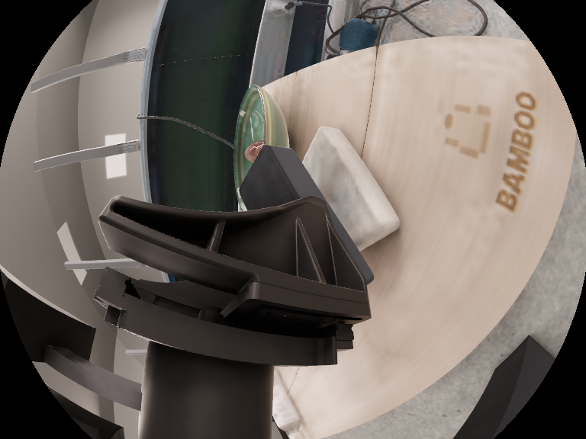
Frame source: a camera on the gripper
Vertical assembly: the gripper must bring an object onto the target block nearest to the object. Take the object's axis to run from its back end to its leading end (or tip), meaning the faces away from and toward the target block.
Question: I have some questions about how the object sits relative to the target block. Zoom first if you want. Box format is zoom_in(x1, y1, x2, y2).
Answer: zoom_in(200, 50, 500, 350)
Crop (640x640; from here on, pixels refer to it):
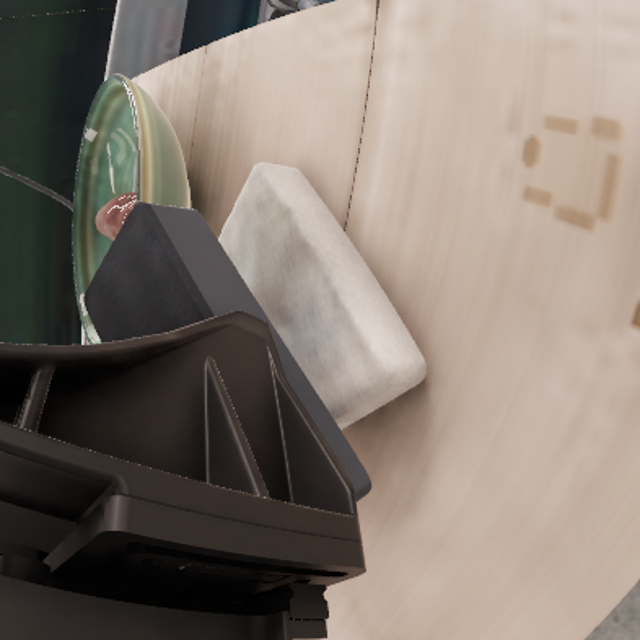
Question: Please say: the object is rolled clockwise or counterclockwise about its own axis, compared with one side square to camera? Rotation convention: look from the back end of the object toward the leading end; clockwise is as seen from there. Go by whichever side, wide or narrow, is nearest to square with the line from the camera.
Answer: counterclockwise
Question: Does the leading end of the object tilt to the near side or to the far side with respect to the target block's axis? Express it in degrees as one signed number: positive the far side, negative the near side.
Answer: 16
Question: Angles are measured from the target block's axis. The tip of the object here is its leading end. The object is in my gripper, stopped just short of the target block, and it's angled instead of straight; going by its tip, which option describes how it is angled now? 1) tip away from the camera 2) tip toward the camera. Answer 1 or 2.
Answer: 1
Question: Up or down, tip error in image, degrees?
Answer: Up 2°
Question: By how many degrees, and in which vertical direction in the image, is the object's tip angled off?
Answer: 2° up
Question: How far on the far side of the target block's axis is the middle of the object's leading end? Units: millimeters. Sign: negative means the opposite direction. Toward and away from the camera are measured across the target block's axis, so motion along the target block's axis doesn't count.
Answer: 1.9
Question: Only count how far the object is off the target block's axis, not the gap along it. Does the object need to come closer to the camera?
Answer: Yes.
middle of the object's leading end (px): (229, 371)
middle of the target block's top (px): (271, 305)
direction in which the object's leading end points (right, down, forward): [0.75, -0.11, 0.65]
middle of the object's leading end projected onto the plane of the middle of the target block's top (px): (271, 367)
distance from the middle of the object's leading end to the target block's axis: 23.6 mm
